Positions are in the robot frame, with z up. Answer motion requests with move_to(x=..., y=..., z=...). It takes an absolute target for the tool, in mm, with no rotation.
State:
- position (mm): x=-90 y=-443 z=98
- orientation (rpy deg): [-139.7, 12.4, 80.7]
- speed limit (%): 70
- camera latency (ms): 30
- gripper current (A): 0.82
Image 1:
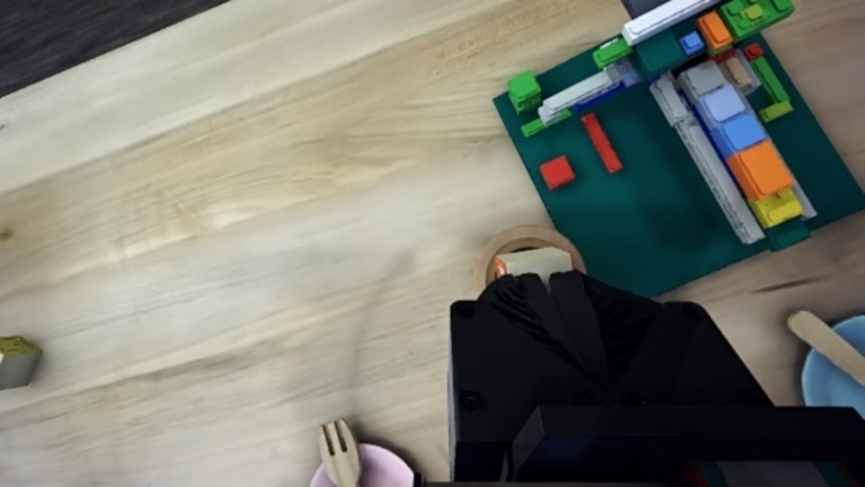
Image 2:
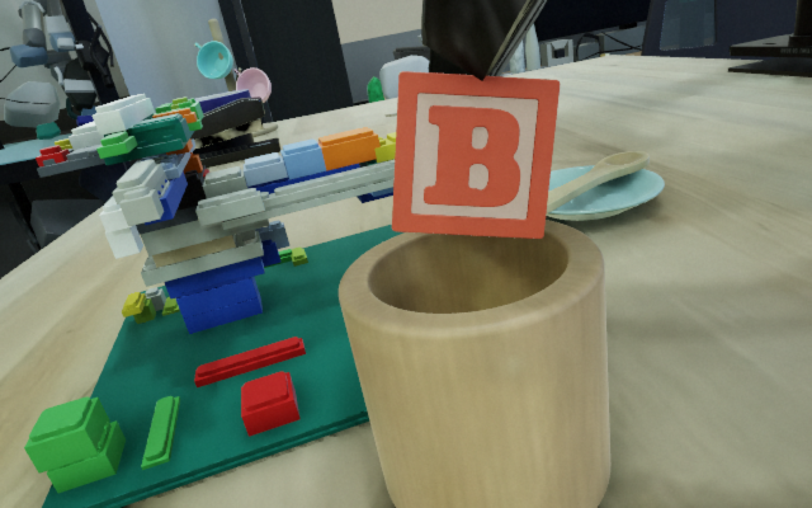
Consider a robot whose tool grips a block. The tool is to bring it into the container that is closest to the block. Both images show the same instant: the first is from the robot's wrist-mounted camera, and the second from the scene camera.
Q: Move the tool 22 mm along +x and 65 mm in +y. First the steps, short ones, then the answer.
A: Now at x=-90 y=-443 z=98
Move by x=22 y=65 z=0
x: -90 + 22 = -68
y: -443 + 65 = -378
z: 98 + 0 = 98
=> move_to(x=-68, y=-378, z=98)
